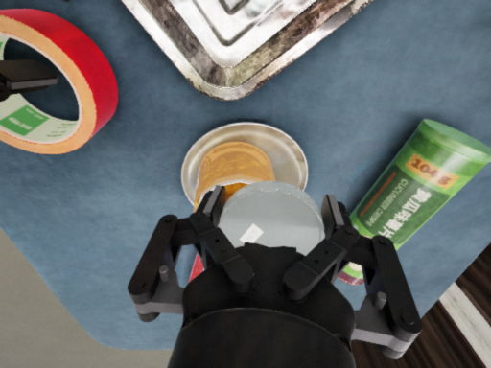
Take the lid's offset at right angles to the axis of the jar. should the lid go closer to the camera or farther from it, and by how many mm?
farther from the camera, 5.7 mm
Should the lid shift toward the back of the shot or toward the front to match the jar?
Toward the back
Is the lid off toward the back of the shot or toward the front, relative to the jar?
Toward the front
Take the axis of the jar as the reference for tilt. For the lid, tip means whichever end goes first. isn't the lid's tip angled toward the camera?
no
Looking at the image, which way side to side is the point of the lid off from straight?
Right
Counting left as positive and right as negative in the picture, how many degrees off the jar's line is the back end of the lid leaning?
8.6°
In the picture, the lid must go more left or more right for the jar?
More left
